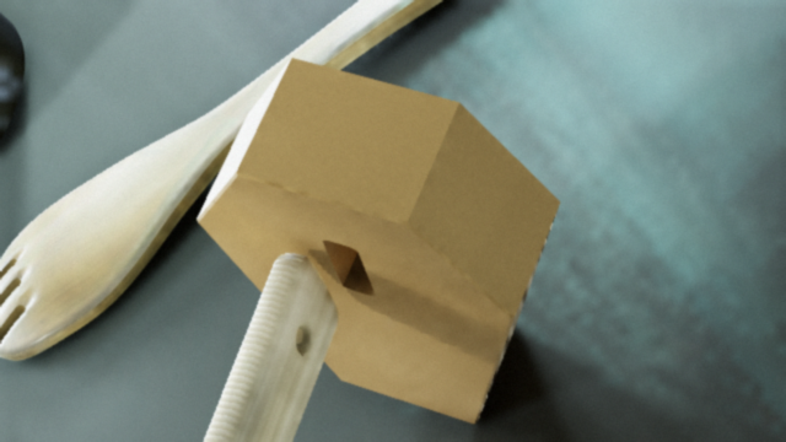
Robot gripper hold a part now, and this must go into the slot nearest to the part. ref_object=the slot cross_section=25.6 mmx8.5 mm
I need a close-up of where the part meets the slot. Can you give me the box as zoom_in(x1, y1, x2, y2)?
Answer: zoom_in(200, 172, 470, 442)
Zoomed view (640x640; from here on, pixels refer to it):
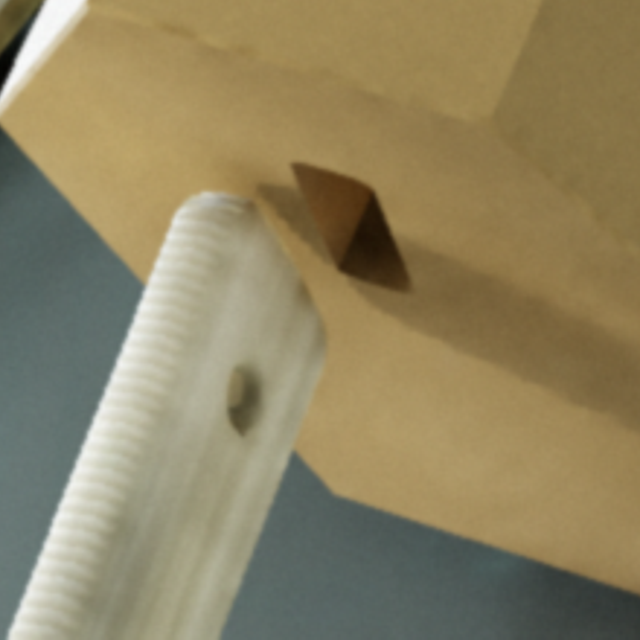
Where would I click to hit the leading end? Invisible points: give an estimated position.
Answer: (266, 255)
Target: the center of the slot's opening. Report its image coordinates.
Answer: (354, 229)
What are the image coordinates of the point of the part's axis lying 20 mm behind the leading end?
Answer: (194, 425)
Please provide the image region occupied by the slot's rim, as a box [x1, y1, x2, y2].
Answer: [286, 157, 418, 298]
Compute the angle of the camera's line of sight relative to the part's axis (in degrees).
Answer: 59
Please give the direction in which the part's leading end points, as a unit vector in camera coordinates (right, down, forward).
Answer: [0.31, -0.77, 0.56]
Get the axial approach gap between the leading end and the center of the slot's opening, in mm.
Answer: 4
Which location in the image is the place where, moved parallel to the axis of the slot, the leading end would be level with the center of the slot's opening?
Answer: (281, 222)
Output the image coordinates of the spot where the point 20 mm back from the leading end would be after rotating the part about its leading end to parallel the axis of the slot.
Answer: (182, 440)
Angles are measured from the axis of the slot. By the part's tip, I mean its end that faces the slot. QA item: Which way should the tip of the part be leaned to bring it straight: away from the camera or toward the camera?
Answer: The tip should be leaned 13° toward the camera.
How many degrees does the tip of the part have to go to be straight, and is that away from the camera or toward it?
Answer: 13°, toward the camera
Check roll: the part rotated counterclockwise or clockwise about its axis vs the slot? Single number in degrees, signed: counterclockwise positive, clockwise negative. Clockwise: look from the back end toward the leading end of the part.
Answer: 13
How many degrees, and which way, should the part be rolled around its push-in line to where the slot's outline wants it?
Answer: 13° clockwise.
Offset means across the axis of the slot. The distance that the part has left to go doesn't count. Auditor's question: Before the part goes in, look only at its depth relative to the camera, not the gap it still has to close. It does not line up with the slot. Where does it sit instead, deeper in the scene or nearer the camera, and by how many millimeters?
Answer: Deeper in the scene, 6 mm
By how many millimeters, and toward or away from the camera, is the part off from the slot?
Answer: 6 mm away from the camera.
